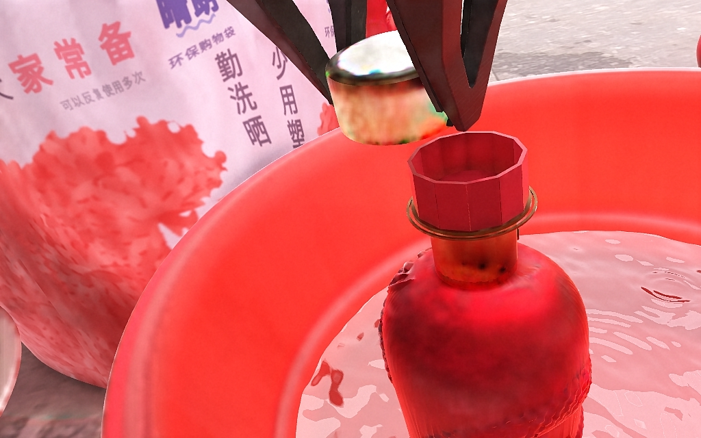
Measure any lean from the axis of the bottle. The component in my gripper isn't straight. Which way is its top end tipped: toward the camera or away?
Toward the camera.

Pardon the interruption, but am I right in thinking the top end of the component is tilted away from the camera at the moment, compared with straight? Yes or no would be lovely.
No

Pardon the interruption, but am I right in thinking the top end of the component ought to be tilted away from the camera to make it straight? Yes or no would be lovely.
Yes

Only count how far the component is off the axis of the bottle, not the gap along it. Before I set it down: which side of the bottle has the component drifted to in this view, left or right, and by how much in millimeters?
Left, 20 millimeters

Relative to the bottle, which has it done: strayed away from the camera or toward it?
away

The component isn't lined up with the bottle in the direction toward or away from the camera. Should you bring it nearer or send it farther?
Nearer

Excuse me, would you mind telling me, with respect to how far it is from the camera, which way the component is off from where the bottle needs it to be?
Too far from the camera
